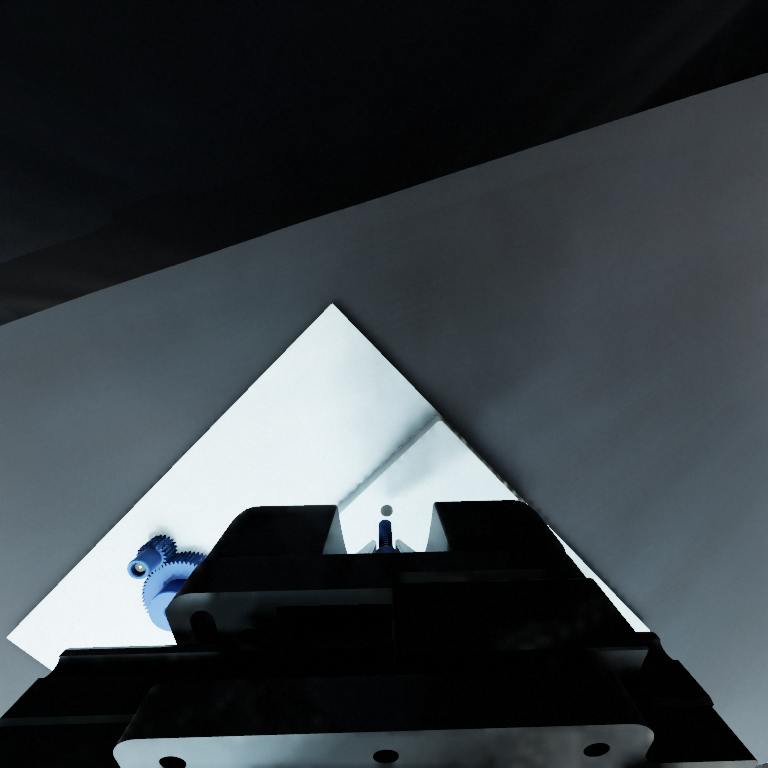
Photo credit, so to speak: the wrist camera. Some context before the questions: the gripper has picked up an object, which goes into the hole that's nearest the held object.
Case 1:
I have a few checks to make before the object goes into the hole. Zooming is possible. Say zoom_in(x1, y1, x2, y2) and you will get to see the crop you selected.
zoom_in(330, 470, 430, 570)
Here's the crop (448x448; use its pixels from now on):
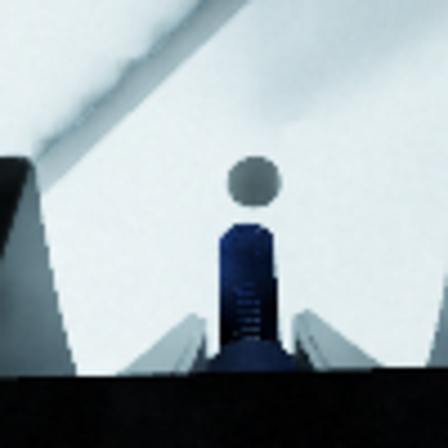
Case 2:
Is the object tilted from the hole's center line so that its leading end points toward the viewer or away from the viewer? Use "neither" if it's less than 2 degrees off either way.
Toward
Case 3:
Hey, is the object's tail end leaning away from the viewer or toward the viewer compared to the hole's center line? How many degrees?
9.5 degrees away
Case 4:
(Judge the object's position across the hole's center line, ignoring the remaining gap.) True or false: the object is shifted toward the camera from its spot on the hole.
True
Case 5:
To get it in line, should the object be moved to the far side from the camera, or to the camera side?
To the far side from the camera, 4 mm.
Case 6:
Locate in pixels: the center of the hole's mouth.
[254, 182]
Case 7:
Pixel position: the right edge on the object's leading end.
[274, 241]
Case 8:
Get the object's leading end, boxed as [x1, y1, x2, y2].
[217, 219, 274, 264]
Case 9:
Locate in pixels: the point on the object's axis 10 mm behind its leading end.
[248, 303]
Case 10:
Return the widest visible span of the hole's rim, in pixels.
55
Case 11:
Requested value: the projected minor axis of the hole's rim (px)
50
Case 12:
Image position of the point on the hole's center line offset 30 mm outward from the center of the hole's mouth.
[260, 323]
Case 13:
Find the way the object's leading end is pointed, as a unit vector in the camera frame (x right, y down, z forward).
[-0.02, -0.28, 0.96]
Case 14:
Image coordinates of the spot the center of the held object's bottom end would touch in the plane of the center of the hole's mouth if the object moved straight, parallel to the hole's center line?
[243, 162]
